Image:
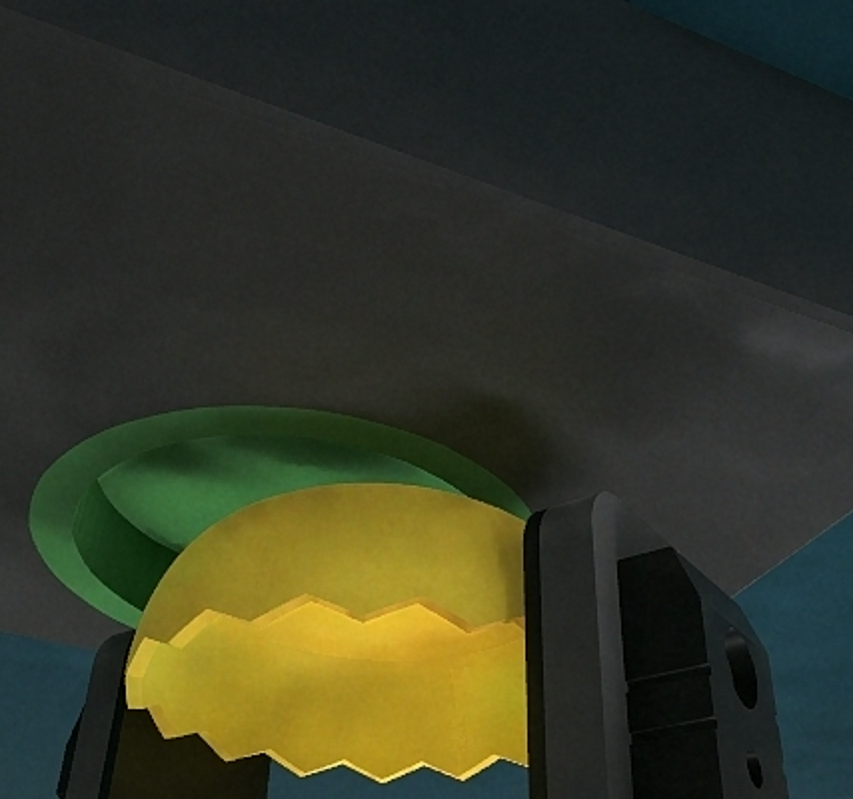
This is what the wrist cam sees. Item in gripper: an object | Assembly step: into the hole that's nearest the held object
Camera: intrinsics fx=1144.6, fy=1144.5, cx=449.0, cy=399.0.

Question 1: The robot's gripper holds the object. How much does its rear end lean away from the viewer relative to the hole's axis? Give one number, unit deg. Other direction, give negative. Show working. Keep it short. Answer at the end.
Leading end at [383, 551]
10 mm back along its center line: [378, 641]
If it were straight, that would be at [377, 638]
The difference has a component of 2.7 px away from the viewer
At about 4.41 px/mm, that's 2.7 / 4.41 = 0.6 mm
Its rear end leans asin(0.6 / 10) = 3° that way, so its leading end points toward the viewer
=> 3
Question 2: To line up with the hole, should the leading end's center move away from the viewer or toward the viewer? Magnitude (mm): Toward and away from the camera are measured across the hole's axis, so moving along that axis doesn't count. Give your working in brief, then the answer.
Leading end at [383, 551], hole at [291, 559]
Gap along the axis ≈ 7.4 mm
Pushed straight in, it lands at [387, 492]
Its miss has a component of 75.6 px toward the viewer
Scale that way ≈ 4.49 px/mm
Offset = 75.6 / 4.49 = 16.8 mm
=> 16.8 mm away
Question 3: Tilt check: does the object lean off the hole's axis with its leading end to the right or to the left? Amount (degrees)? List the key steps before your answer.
Leading end at [383, 551]
10 mm back along its center line: [378, 641]
If it were straight, that would be at [377, 638]
The difference has a component of 1.7 px to the right
At about 9.94 px/mm, that's 1.7 / 9.94 = 0.2 mm
Its rear end leans asin(0.2 / 10) = 1° that way, so its leading end points to the left
=> 1° left
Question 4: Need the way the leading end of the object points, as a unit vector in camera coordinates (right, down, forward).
[0.02, -0.83, 0.56]
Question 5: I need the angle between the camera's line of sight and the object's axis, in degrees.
64
